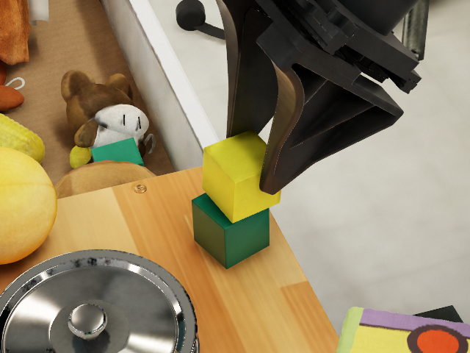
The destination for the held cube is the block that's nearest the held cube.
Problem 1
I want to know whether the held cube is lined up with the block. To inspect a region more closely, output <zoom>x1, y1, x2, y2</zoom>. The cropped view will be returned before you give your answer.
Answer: <zoom>150, 90, 340, 280</zoom>
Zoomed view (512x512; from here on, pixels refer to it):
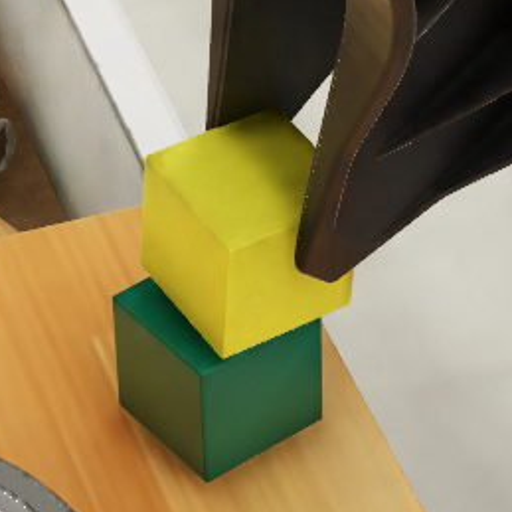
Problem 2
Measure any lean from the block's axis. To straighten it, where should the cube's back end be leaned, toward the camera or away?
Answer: It should be leaned away from the camera.
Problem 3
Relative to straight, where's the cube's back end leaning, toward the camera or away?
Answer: It's leaning toward the camera.
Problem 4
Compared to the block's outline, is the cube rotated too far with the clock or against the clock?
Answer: with
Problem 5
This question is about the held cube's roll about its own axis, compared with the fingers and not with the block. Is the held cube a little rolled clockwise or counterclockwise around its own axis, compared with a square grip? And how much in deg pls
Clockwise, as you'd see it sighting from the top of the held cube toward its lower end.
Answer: Counterclockwise, 1°
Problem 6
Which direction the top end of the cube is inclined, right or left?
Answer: It is inclined to the right.
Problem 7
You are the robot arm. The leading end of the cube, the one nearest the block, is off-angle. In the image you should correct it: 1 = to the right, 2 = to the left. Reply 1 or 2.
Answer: 1
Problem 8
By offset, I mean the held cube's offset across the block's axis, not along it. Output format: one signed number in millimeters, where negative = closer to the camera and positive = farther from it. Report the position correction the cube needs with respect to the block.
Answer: -2.3
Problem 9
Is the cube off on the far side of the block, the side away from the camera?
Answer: Yes
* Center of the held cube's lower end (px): (245, 285)
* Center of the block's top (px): (216, 301)
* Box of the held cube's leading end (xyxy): [138, 212, 352, 361]
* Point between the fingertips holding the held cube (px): (269, 219)
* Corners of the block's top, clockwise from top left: (109, 293), (231, 231), (323, 310), (200, 375)
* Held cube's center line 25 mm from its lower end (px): (252, 190)
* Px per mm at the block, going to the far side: 3.5
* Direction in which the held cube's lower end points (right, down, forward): [-0.05, 0.72, 0.69]
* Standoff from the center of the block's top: 2.0 mm
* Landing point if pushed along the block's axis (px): (245, 292)
